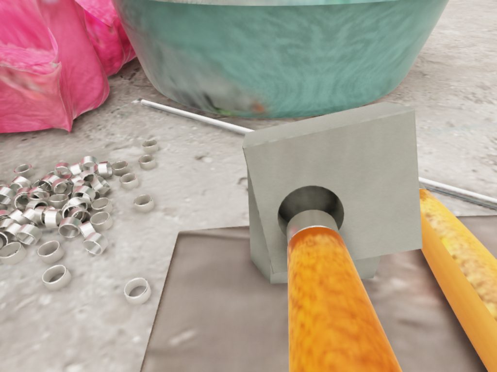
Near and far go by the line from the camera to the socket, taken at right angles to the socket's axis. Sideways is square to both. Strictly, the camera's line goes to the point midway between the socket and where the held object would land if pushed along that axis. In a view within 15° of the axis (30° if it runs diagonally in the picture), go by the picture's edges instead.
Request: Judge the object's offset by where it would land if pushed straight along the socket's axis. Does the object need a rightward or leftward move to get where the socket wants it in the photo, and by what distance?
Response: Rightward, 1 mm
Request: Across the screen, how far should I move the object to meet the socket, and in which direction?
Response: 1 mm to the right
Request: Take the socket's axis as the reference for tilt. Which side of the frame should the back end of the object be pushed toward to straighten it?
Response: Right
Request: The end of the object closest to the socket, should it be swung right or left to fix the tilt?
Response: It should be swung left.
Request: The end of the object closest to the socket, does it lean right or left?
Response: It leans right.
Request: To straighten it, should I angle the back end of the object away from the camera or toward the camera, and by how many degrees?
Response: Toward the camera, 11.0 degrees
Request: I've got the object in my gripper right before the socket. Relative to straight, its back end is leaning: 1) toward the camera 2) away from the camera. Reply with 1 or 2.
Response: 2
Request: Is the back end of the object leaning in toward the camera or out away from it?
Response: away
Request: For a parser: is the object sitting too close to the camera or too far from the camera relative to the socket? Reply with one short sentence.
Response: It is too far from the camera.
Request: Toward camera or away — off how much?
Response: 2 mm away from the camera.
